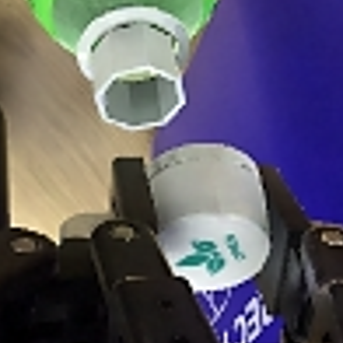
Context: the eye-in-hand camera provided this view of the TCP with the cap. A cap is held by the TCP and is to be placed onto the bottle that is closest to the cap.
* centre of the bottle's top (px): (140, 99)
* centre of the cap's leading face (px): (198, 186)
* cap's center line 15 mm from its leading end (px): (204, 236)
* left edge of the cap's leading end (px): (136, 193)
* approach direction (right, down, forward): [-0.05, -0.81, 0.59]
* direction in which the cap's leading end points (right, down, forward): [0.00, -0.76, 0.65]
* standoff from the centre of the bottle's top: 29.5 mm
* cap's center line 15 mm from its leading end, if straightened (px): (207, 239)
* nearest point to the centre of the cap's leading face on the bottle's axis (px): (151, 188)
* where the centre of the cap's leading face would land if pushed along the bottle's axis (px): (182, 97)
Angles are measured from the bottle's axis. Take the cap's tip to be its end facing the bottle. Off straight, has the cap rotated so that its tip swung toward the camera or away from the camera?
Away from the camera
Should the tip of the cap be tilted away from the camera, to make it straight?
No
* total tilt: 5.4°
